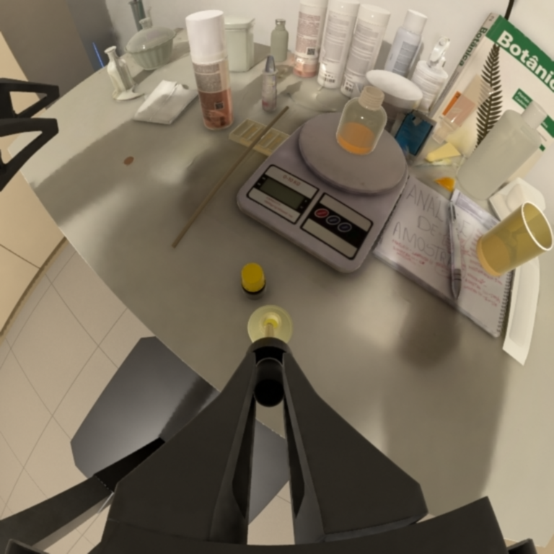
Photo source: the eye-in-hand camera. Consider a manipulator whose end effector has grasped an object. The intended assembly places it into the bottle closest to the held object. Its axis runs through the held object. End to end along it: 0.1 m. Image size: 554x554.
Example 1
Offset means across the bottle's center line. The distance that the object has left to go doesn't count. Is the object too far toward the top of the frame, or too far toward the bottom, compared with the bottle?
Too far toward the bottom
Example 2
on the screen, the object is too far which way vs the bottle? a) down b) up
a
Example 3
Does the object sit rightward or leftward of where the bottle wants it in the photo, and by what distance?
Leftward, 1.6 mm
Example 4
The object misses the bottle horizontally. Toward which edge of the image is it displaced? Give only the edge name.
left
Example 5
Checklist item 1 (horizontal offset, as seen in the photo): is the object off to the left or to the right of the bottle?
Left
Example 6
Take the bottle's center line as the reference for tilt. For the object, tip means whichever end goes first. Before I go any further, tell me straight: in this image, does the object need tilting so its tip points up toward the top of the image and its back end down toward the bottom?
No
